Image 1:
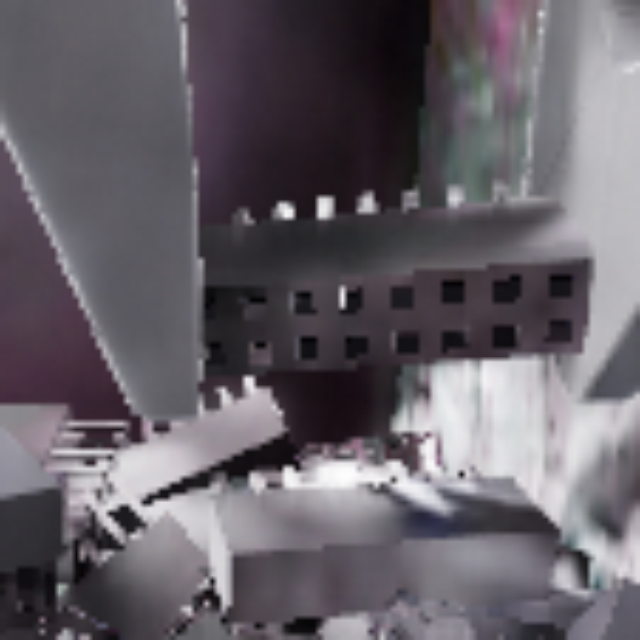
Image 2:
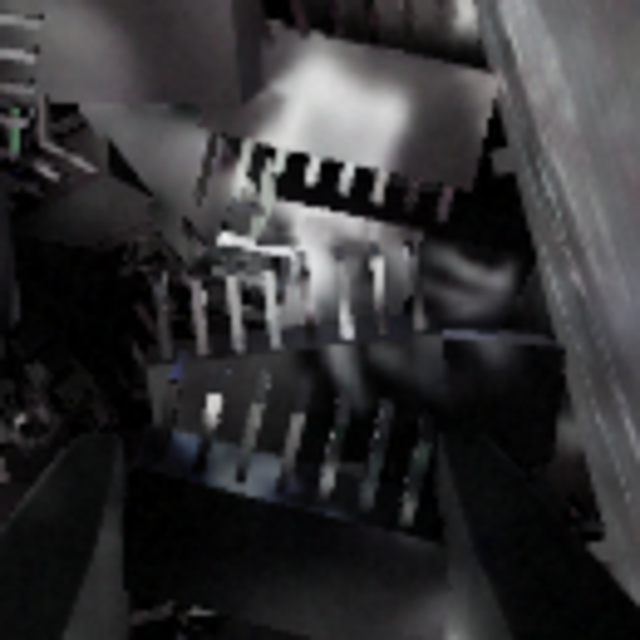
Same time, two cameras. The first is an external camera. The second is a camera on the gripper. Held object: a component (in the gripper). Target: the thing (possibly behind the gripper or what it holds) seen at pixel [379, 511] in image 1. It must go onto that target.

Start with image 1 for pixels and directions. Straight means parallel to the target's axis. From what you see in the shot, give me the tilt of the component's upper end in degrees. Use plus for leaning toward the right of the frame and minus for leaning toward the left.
-6.9°
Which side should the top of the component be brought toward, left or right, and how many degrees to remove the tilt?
Right, 6.9°
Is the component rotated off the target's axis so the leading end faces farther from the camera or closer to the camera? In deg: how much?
Farther, 9.8 deg
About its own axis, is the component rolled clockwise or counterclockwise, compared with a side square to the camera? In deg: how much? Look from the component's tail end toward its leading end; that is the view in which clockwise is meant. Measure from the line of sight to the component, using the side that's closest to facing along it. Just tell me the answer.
Clockwise, 4.0 deg
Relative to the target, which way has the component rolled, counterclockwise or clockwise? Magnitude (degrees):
Clockwise, 18.2 deg
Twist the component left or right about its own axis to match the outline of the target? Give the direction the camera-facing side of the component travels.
Right
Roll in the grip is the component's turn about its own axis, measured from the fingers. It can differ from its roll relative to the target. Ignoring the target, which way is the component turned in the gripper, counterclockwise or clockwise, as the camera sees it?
It's turned clockwise in the gripper.
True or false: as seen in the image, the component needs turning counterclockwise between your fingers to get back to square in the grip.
True
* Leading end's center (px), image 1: [387, 307]
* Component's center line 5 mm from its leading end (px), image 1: [382, 221]
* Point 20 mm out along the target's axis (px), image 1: [406, 175]
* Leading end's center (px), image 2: [303, 484]
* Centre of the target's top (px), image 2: [301, 408]
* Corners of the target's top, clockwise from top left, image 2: [145, 365], [443, 331], [455, 451], [160, 485]
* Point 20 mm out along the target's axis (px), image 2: [316, 536]
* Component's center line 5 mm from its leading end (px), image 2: [294, 529]
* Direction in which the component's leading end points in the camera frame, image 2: [0.12, -0.26, 0.96]
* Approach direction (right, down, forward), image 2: [-0.03, -0.12, 0.99]
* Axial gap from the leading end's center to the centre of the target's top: 13 mm
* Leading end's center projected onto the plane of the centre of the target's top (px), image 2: [294, 407]
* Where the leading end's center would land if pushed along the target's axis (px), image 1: [372, 510]
